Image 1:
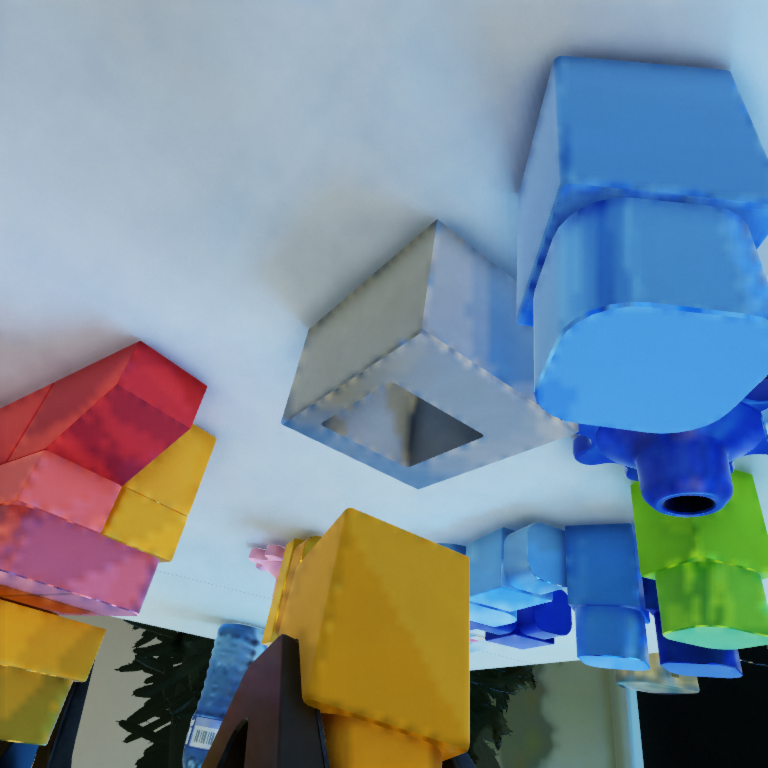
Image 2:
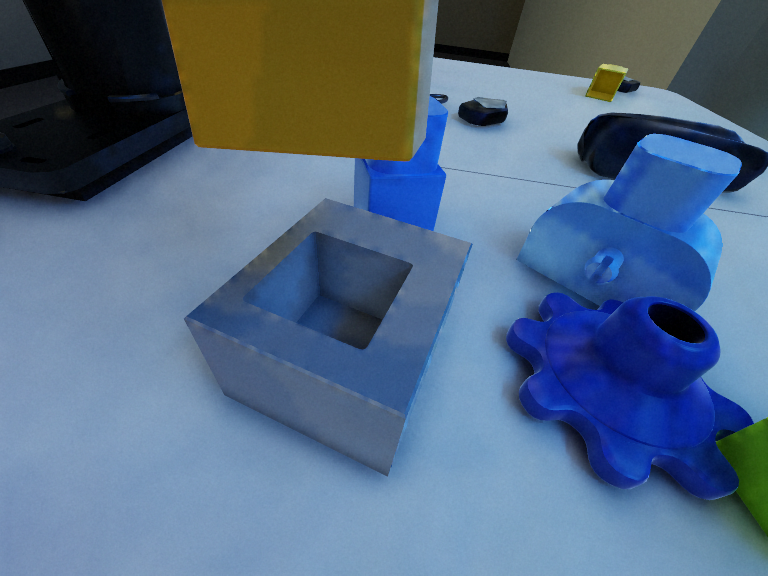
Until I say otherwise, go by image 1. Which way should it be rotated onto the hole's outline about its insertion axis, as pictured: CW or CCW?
CW

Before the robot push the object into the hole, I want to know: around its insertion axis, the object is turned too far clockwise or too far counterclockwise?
Too far counterclockwise

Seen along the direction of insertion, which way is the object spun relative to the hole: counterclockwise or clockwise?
It's spun counterclockwise.

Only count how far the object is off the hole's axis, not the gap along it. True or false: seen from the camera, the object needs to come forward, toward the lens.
True

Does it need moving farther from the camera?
No.

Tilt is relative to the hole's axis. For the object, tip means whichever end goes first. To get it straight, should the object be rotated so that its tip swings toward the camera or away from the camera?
Toward the camera

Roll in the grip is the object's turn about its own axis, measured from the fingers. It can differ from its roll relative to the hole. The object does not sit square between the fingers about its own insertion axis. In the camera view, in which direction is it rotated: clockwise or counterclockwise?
Counterclockwise

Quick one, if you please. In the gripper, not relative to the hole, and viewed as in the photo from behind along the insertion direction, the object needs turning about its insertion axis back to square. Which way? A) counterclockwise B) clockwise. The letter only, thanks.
B

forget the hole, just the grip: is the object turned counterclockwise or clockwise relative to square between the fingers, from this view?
counterclockwise
